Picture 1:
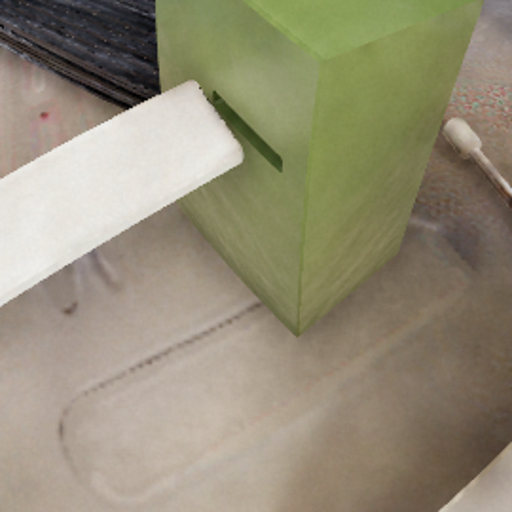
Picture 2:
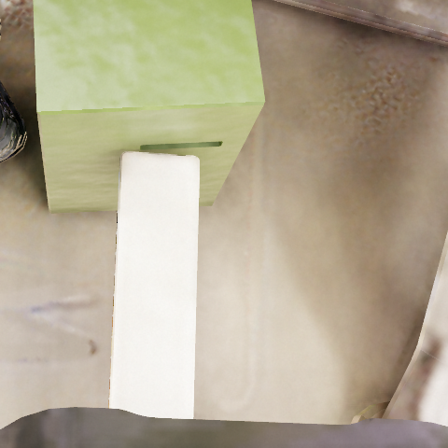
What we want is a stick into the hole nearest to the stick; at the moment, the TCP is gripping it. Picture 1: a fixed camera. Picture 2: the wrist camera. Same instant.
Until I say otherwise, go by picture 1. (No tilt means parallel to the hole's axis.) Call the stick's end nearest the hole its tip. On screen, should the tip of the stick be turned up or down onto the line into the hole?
down

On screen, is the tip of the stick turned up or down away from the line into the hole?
up

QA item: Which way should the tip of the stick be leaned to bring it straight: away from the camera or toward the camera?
The tip should be leaned 11° away from the camera.

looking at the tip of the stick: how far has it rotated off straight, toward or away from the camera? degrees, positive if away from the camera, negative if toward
-11°

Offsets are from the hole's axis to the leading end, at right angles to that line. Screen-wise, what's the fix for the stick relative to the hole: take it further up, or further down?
Take it further down on the screen.

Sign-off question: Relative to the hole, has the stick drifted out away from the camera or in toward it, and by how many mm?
Out away from the camera, 3 mm
